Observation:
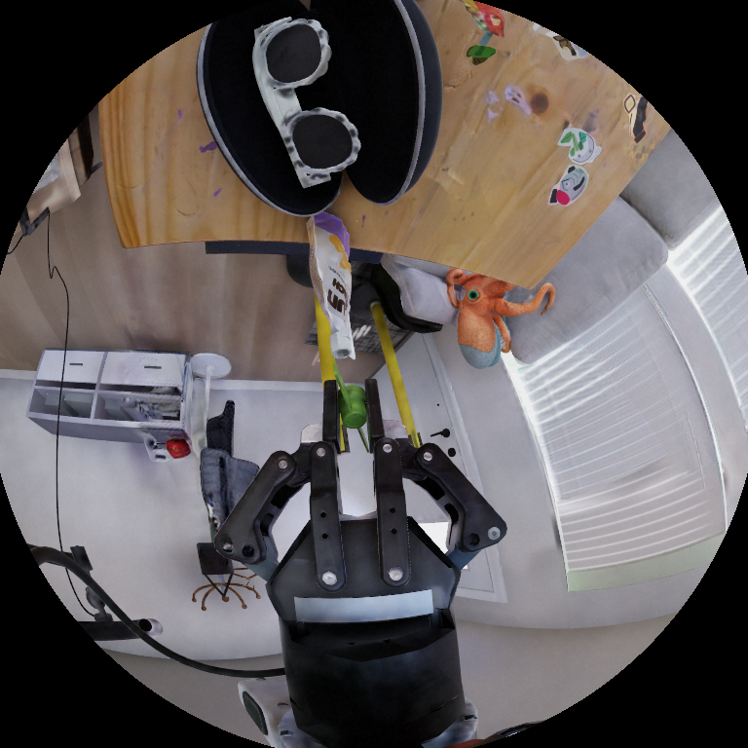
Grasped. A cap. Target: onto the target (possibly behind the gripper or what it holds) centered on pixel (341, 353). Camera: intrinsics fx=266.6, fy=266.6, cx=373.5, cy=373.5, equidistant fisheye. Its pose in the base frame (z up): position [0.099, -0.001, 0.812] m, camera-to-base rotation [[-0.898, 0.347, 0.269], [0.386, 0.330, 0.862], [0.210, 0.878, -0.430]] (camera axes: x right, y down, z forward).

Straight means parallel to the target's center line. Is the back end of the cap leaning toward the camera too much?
Yes
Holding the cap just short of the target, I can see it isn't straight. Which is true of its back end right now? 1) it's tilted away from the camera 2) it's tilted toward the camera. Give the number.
2
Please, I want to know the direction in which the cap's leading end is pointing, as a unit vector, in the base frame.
[0.16, 0.40, -0.90]
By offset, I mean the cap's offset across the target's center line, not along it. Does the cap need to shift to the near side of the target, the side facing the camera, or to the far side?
near
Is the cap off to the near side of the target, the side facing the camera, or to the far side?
far
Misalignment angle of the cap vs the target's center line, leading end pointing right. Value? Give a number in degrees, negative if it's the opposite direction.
1
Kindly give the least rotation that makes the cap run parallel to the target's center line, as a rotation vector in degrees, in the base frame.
[-24, 9, 0]
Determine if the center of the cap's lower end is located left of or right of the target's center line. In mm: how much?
Right, 0.6 mm
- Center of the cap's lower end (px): [350, 396]
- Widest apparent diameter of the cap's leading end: 31 px
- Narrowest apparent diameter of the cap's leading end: 23 px
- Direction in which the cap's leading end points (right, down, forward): [-0.18, -0.61, 0.77]
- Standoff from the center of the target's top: 26.6 mm
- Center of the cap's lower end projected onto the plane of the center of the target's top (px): [343, 357]
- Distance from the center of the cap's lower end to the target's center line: 4.7 mm
